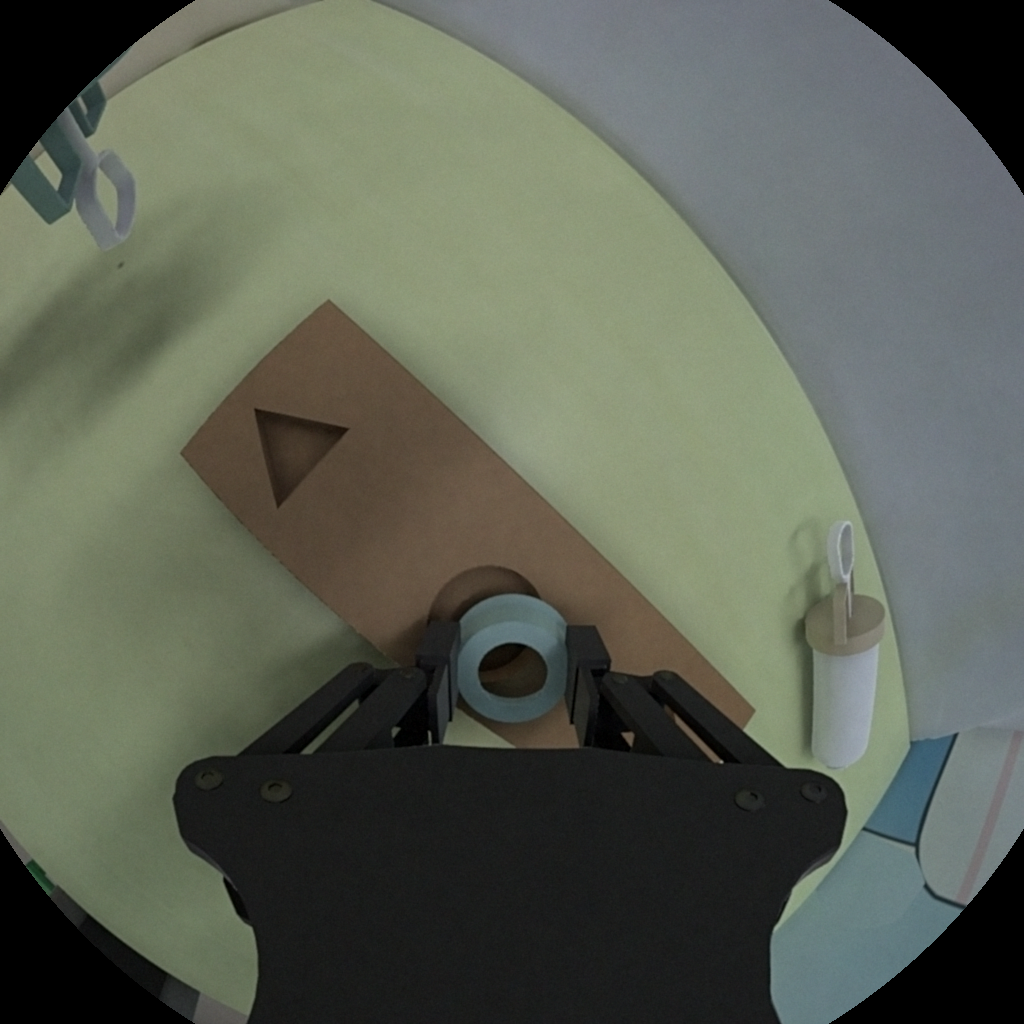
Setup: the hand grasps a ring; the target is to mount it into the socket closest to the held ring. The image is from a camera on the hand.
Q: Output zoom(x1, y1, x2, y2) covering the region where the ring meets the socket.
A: zoom(410, 530, 680, 800)
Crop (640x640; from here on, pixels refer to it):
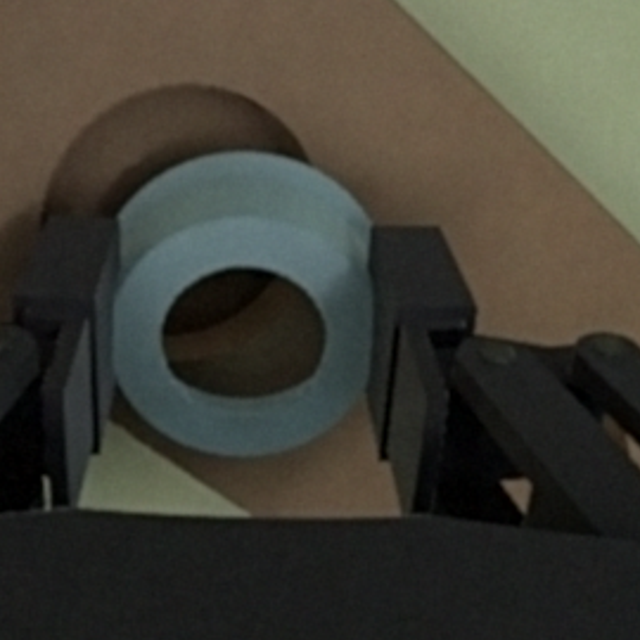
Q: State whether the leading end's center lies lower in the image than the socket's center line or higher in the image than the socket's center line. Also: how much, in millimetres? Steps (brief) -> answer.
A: Leading end at (242, 291), socket at (185, 226)
Gap along the axis ≈ 6.4 mm
Pushed straight in, it lands at (229, 276)
Its miss has a component of 53.0 px toward the bottom of the picture
Scale that way ≈ 7.48 px/mm
Offset = 53.0 / 7.48 = 7.1 mm
Final answer: lower, 7.1 mm
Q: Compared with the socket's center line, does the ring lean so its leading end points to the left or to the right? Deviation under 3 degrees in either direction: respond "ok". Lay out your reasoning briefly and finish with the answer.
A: Leading end at (242, 291)
10 mm back along its center line: (243, 323)
If it were straight, that would be at (266, 316)
The difference has a component of 22.1 px to the left
At about 8.55 px/mm, that's 22.1 / 8.55 = 2.6 mm
Its back end leans asin(2.6 / 10) = 15° that way, so its leading end points to the right
Final answer: right
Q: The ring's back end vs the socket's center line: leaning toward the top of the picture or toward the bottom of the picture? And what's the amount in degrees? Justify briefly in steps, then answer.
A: Leading end at (242, 291)
10 mm back along its center line: (243, 323)
If it were straight, that would be at (266, 316)
The difference has a component of 6.2 px toward the bottom of the picture
At about 8.19 px/mm, that's 6.2 / 8.19 = 0.8 mm
Its back end leans asin(0.8 / 10) = 5° that way, so its leading end points toward the top of the picture
Final answer: down, 5 degrees
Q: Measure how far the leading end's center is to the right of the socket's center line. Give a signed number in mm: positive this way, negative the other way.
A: 5.7
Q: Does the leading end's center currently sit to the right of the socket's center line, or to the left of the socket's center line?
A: right
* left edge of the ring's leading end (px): (97, 286)
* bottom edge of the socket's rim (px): (187, 360)
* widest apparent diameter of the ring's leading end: 290 px
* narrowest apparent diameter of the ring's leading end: 264 px
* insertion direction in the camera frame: [-0.26, 0.03, 0.96]
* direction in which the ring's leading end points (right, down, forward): [-0.01, -0.04, 1.00]
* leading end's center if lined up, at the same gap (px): (197, 238)
